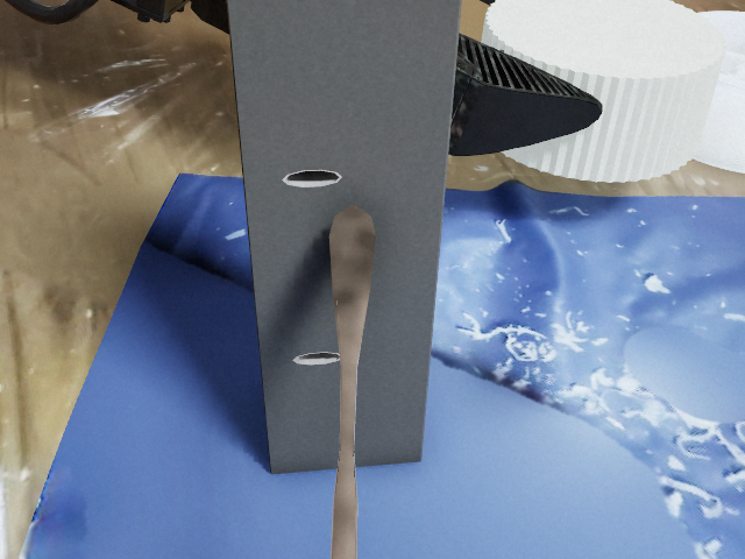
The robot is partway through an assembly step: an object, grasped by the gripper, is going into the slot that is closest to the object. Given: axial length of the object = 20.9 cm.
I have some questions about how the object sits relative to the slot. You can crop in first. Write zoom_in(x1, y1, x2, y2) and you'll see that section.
zoom_in(220, 130, 440, 350)
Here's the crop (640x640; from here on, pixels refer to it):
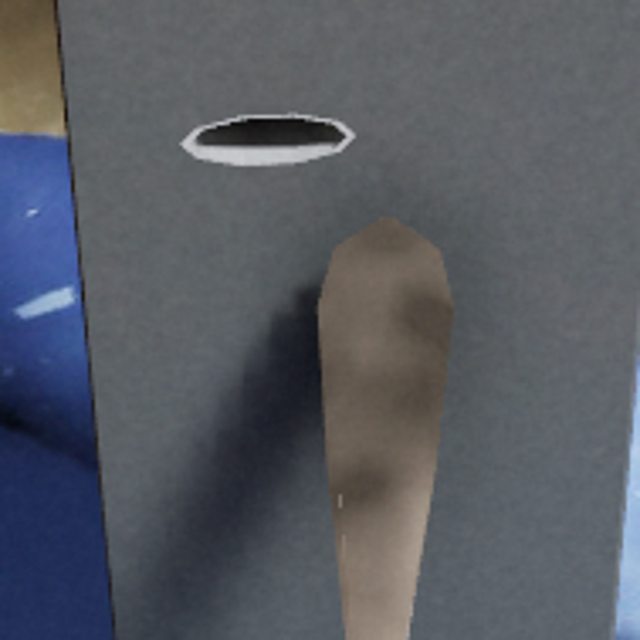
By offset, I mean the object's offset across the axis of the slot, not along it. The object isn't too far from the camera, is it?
Yes, it is.
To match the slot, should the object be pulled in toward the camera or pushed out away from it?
Pulled in
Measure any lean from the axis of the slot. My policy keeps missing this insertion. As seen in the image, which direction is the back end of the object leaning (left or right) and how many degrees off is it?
Left, 7 degrees
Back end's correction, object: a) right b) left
a
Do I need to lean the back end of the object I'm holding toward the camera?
Yes.
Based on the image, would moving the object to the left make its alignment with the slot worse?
No
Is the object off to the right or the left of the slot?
It's off to the right.
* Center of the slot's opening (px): (268, 140)
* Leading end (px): (387, 220)
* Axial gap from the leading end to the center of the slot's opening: 3 mm
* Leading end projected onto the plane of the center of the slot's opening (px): (383, 197)
